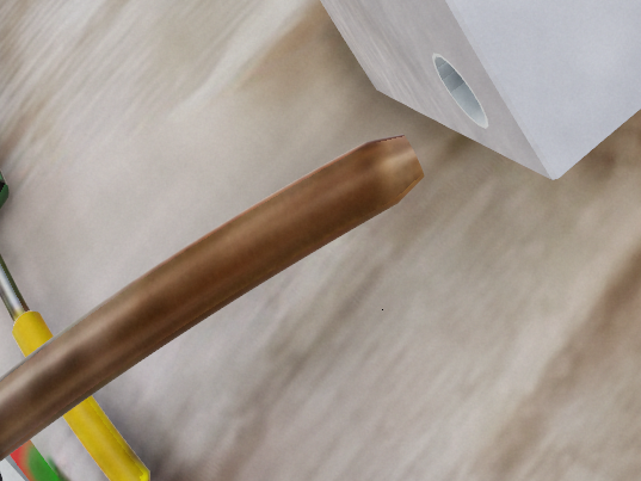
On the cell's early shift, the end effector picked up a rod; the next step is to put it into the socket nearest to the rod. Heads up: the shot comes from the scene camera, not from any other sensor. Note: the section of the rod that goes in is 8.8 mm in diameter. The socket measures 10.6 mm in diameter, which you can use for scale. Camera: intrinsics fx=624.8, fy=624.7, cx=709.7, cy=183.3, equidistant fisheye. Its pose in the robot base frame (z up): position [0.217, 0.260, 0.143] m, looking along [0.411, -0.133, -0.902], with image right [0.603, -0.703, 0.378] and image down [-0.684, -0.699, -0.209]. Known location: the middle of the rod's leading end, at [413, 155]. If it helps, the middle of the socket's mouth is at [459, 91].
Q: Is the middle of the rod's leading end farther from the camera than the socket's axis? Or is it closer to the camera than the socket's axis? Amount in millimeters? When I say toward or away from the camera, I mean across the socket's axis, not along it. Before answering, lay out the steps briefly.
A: Leading end at [413, 155], socket at [459, 91]
Gap along the axis ≈ 9.3 mm
Pushed straight in, it lands at [468, 111]
Its miss has a component of 5.3 px farther from the camera
Scale that way ≈ 1.66 px/mm
Offset = 5.3 / 1.66 = 3.2 mm
So: farther, 3.2 mm
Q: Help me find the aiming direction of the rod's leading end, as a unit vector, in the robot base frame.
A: [0.96, -0.26, -0.06]
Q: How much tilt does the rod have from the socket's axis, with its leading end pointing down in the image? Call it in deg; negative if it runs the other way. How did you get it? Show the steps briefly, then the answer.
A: Leading end at [413, 155]
50 mm back along its center line: [102, 344]
If it were straight, that would be at [149, 407]
The difference has a component of 77.7 px up in the image
At about 7.84 px/mm, that's 77.7 / 7.84 = 9.9 mm
Its tail end leans asin(9.9 / 50) = 11° that way, so its leading end points down in the image
So: 11
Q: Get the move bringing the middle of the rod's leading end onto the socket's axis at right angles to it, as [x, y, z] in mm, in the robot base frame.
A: [0.1, 1.9, 3.8]
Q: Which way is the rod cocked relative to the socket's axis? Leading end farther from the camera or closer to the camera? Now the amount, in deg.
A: farther, 1°
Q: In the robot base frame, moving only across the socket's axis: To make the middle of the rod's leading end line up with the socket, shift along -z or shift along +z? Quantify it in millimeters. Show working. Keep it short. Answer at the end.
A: Move down in the image ≈ -2.8 mm, along [-0.07, -0.96, -0.26]
Move farther from the camera ≈ -3.2 mm, along [0.02, 0.26, -0.97]
z: -2.8 × -0.26 + -3.2 × -0.97 = 3.8 mm
So: +z, 3.8 mm
